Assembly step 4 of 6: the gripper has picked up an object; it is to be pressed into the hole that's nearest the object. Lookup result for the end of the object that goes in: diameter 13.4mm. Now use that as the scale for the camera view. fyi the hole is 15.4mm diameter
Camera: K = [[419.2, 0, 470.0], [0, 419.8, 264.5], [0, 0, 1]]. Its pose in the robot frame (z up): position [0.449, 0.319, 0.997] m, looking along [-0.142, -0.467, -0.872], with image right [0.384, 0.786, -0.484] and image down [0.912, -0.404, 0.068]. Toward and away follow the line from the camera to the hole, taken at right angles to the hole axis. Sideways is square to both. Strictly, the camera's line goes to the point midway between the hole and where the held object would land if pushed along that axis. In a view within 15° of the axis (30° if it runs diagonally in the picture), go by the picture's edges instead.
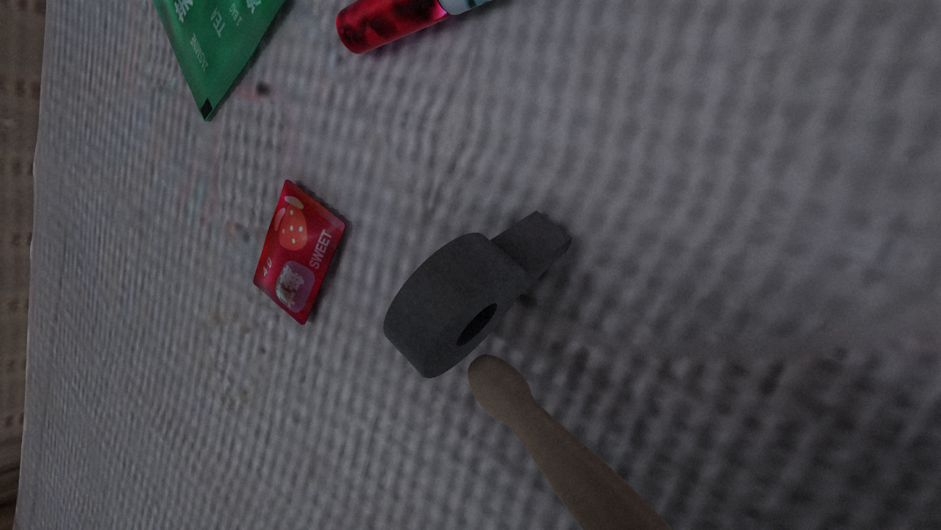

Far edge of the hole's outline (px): [481, 330]
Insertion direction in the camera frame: [-0.70, -0.62, 0.34]
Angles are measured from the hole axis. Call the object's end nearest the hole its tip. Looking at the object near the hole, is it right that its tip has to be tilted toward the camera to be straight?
Yes
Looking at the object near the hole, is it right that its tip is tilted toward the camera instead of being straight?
No
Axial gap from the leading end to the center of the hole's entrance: 5 mm
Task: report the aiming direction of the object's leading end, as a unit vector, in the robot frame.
[-0.90, -0.44, -0.07]
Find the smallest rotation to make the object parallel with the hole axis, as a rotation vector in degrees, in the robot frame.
[-2, 4, 1]
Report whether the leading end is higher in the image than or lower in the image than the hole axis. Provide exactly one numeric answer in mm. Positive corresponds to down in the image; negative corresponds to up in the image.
7
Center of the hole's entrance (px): [477, 325]
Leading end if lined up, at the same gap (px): [490, 337]
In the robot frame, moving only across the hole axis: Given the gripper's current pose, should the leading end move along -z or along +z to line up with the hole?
+z
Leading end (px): [474, 360]
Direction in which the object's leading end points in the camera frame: [-0.65, -0.64, 0.40]
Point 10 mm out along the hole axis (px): [504, 350]
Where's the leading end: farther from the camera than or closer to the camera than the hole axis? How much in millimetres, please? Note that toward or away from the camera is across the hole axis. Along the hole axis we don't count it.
5 mm farther
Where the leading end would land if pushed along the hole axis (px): [462, 348]
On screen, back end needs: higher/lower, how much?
Higher, 3°
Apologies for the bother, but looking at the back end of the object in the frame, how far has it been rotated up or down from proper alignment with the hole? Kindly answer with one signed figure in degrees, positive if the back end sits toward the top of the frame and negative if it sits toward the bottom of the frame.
-3°
